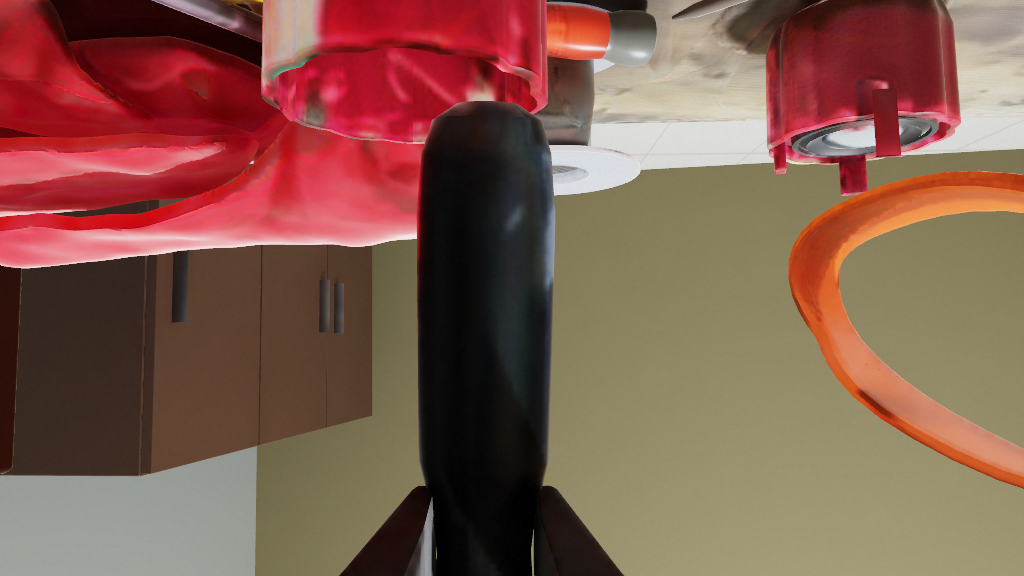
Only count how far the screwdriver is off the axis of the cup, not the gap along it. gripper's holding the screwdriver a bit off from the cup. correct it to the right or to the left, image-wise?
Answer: to the left
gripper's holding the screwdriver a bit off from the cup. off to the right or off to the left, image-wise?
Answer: to the right
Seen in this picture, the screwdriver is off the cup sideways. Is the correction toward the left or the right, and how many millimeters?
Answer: Toward the left, 13 mm
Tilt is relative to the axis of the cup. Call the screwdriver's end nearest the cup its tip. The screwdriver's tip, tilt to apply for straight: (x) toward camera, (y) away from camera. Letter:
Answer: y
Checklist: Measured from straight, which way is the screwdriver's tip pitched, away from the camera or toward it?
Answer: The tip is pitched 12.5° toward the camera.
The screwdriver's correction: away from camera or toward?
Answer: Away from the camera.
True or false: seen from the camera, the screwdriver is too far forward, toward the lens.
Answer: True
